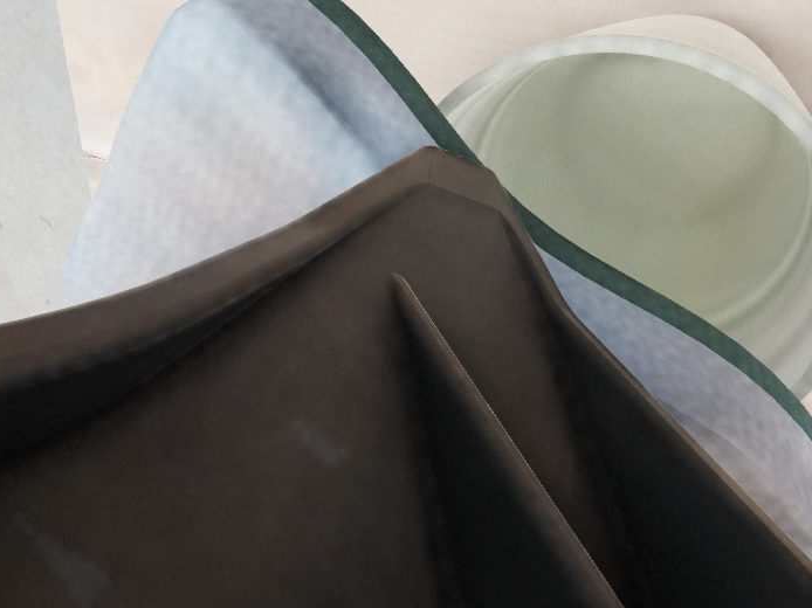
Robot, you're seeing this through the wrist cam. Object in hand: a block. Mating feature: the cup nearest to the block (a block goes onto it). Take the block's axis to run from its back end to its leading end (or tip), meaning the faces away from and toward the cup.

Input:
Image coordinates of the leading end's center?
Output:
(446, 330)

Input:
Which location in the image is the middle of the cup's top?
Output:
(590, 279)

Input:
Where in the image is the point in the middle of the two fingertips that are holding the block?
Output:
(335, 293)

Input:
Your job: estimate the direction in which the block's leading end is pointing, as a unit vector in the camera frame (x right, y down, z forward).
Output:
[0.41, -0.53, 0.74]

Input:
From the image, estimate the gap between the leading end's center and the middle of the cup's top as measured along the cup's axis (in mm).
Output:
10.4 mm

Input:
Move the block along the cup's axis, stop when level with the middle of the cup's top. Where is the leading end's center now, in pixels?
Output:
(466, 302)

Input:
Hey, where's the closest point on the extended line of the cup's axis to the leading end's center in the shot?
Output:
(576, 308)

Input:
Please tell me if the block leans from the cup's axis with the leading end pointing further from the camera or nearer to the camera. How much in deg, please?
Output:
nearer, 0.7 deg

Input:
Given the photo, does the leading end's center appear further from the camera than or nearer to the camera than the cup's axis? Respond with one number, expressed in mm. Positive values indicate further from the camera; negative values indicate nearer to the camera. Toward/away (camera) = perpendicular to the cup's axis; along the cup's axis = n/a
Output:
16.9

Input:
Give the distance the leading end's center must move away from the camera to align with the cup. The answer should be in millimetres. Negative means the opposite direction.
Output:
-16.9

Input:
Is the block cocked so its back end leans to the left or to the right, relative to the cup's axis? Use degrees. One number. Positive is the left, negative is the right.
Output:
-2.0

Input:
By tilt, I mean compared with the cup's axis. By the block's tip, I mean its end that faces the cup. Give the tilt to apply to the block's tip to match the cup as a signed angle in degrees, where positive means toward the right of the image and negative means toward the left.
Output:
+2.0°
